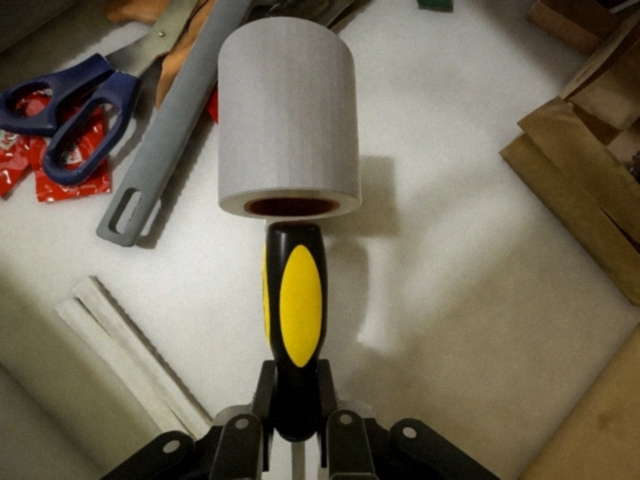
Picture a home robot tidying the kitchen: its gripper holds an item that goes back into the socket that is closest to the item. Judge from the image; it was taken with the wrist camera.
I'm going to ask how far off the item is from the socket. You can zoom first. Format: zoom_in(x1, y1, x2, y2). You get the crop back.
zoom_in(150, 110, 520, 480)
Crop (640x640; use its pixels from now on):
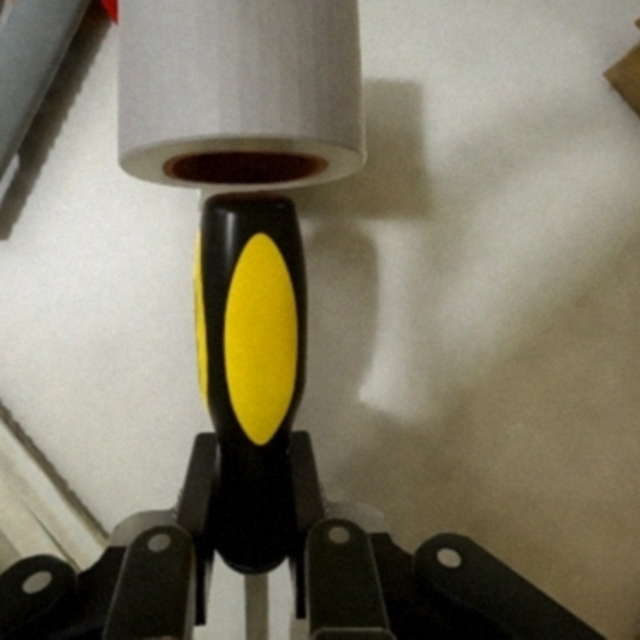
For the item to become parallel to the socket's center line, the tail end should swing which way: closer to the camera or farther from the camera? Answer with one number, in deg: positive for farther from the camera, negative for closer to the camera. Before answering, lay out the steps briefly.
If it were straight, the item would be seen about 80° from end-on
It's seen about 96° from end-on
Its tail end leans 96 - 80 = 16° farther from the camera, so its leading end points closer to the camera
=> -16
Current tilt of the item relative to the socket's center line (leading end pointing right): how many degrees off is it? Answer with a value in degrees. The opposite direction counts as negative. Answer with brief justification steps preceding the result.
Leading end at x=248, y=192
50 mm back along its center line: x=252, y=388
If it were straight, that would be at x=254, y=411
The difference has a component of 1.2 px left
At about 4.19 px/mm, that's 1.2 / 4.19 = 0.3 mm
Its tail end leans asin(0.3 / 50) = 0° that way
=> 0
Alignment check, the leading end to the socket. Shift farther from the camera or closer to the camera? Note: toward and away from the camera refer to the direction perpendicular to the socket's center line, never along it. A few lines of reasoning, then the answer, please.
Leading end at x=248, y=192, socket at x=245, y=170
Gap along the axis ≈ 3.5 mm
Pushed straight in, it lands at x=248, y=177
Its miss has a component of 7.3 px farther from the camera
Scale that way ≈ 0.9 px/mm
Offset = 7.3 / 0.9 = 8.1 mm
=> Closer
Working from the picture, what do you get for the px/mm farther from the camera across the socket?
1.0
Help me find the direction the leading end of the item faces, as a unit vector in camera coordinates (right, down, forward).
[0.00, -0.99, -0.17]
